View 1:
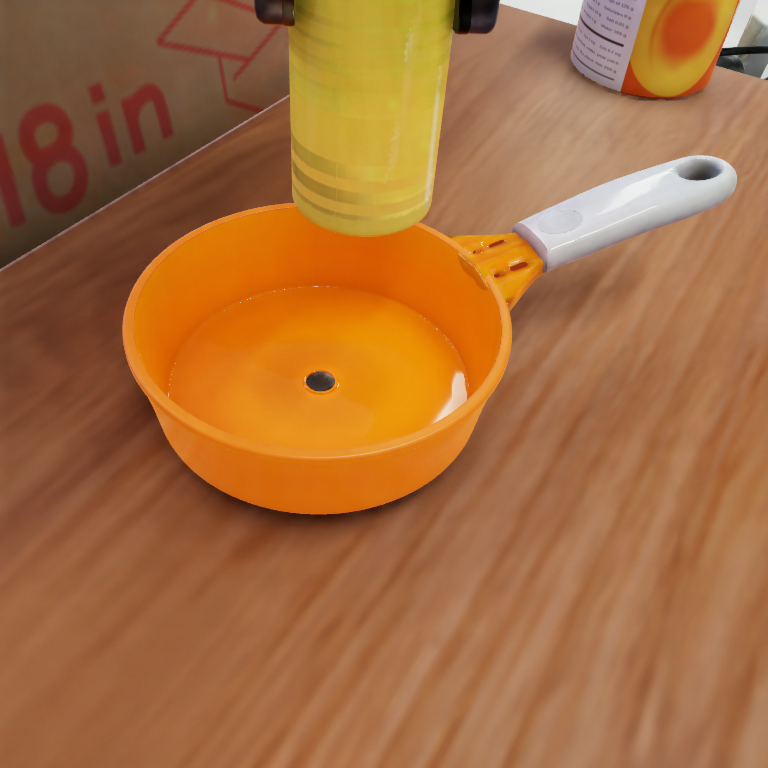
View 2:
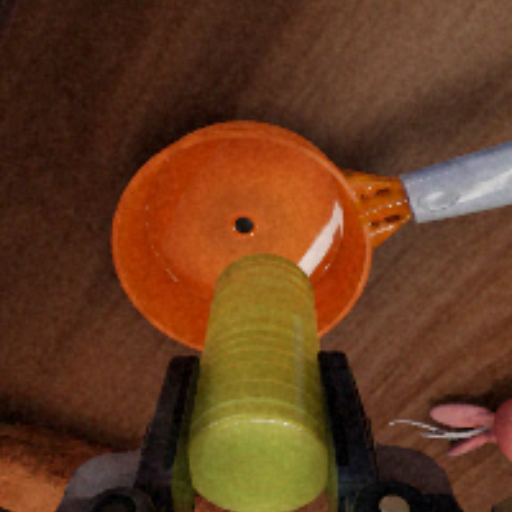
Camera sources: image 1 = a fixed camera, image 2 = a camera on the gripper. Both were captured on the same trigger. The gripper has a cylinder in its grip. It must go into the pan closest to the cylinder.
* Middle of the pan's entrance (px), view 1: [321, 308]
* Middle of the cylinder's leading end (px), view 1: [362, 196]
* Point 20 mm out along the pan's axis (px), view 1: [322, 237]
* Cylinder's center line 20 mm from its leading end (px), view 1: [366, 108]
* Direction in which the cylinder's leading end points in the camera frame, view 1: [-0.06, 0.69, 0.72]
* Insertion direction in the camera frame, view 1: [-0.07, 0.70, 0.72]
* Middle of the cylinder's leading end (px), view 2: [263, 295]
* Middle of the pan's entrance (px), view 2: [240, 256]
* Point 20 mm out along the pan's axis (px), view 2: [236, 289]
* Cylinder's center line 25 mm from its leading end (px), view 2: [261, 351]
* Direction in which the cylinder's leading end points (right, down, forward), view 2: [0.05, -0.47, 0.88]
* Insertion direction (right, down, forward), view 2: [0.05, -0.46, 0.88]
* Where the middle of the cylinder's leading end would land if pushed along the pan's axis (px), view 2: [264, 248]
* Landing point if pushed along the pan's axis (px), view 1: [356, 300]
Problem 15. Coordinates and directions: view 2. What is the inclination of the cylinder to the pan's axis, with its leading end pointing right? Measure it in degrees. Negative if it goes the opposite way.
0
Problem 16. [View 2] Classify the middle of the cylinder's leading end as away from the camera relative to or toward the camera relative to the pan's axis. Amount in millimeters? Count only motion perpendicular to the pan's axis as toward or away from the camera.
Toward, 3.9 mm
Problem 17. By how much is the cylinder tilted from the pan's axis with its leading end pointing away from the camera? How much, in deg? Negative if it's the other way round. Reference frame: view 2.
-1
